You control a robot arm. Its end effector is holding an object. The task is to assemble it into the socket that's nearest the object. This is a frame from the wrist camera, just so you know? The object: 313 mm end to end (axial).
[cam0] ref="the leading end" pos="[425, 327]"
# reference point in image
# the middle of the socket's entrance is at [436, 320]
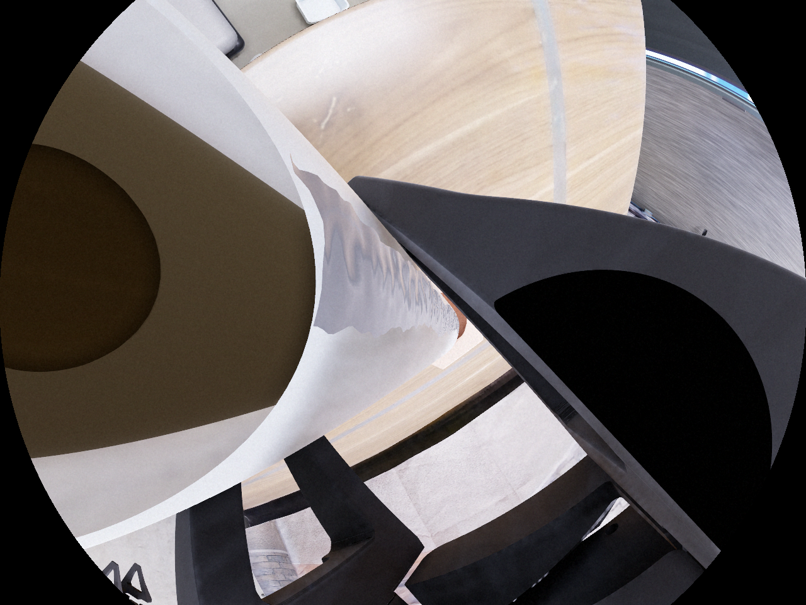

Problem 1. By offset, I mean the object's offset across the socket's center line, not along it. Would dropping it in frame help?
No
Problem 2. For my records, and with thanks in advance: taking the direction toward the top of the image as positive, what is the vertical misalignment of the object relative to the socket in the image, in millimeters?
-3 mm
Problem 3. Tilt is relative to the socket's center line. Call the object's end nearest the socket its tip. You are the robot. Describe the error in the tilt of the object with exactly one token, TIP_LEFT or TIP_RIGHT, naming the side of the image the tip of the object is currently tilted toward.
TIP_LEFT
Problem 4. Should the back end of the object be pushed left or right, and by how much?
Left, 2°
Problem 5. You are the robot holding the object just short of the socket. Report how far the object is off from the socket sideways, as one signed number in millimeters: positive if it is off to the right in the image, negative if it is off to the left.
-3 mm
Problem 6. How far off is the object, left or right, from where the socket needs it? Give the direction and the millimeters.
3 mm left
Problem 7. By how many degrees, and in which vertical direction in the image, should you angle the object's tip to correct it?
6° up
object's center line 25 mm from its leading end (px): [419, 326]
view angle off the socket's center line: 10 deg
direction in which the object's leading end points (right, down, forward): [0.25, 0.11, 0.96]
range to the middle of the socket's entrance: 22.2 cm
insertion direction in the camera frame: [0.28, 0.00, 0.96]
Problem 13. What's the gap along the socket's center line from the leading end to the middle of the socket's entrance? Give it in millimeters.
Hard to tell when looking along the axis: probably 25 to 48 mm. A side view would help.
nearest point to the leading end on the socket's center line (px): [429, 322]
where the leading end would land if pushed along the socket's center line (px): [433, 324]
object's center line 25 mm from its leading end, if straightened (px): [417, 331]
